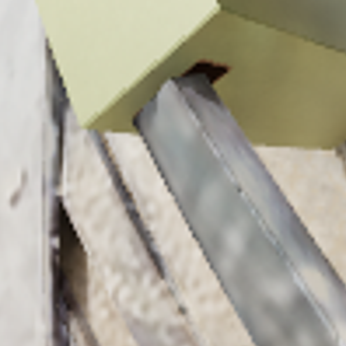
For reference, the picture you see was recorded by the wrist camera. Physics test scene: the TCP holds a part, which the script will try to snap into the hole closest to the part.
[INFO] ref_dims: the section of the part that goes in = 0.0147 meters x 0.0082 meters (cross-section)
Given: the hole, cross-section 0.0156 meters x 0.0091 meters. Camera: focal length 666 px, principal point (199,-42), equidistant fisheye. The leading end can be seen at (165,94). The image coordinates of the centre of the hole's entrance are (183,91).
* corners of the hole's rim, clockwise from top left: (136,114), (199,60), (231,68), (170,118)
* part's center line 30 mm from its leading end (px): (258,247)
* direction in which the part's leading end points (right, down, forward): [-0.49, -0.70, 0.53]
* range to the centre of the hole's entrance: 11.6 cm
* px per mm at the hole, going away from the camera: 2.5
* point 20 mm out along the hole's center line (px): (233,191)
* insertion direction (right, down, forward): [-0.40, -0.71, 0.58]

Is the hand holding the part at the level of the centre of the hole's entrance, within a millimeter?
yes
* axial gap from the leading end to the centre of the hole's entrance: 1 mm
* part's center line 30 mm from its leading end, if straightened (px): (242,254)
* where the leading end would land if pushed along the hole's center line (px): (163,90)
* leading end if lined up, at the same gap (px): (185,94)

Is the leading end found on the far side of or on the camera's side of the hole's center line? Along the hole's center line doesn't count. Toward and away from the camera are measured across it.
camera's side

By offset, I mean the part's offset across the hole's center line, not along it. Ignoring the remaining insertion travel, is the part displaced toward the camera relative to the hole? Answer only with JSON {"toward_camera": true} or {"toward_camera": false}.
{"toward_camera": true}

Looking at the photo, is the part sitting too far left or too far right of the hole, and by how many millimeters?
Too far left, 3 mm

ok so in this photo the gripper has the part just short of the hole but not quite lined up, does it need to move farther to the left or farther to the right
farther to the right

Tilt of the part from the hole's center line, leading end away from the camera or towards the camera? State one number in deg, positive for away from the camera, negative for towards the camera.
-2.3

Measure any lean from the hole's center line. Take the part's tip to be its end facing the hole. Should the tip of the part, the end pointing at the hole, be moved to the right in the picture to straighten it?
Yes

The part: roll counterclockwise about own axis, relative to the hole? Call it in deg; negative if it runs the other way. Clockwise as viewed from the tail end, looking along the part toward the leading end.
+15.7
